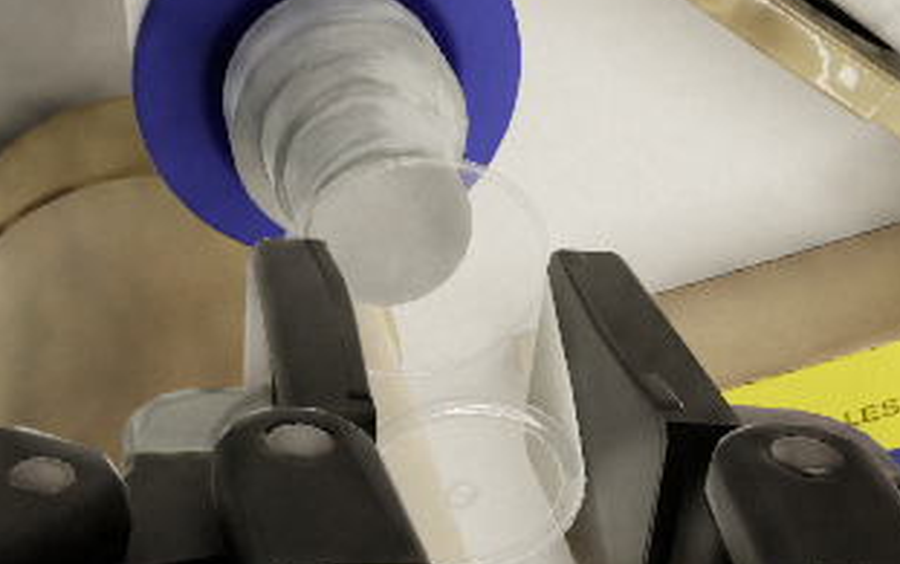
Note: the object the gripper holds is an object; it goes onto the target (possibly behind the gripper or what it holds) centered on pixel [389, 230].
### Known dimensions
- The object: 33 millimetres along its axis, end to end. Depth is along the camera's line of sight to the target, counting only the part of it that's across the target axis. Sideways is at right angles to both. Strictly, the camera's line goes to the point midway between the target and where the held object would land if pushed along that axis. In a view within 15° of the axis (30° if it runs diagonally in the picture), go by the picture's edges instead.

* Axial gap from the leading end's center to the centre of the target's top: 4 mm
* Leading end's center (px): (412, 269)
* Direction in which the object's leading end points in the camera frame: [0.02, -0.57, 0.82]
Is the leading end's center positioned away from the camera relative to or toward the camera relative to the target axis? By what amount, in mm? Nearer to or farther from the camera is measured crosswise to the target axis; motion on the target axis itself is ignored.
Away, 3 mm
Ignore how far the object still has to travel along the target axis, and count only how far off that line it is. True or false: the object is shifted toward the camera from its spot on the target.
False
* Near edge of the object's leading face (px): (366, 164)
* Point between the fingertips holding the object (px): (428, 337)
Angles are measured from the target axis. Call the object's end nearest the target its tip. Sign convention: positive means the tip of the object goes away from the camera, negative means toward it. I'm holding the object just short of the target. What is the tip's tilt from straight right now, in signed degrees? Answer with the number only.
-11
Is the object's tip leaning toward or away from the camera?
It's leaning toward the camera.
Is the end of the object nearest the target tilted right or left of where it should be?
right
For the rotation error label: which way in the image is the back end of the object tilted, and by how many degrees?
Left, 6°
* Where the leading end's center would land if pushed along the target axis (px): (405, 251)
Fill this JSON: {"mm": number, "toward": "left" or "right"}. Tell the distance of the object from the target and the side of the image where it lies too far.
{"mm": 1, "toward": "right"}
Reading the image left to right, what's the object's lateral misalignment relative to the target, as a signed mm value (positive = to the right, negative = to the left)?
+1 mm
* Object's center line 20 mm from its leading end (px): (440, 397)
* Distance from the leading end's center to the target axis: 3 mm
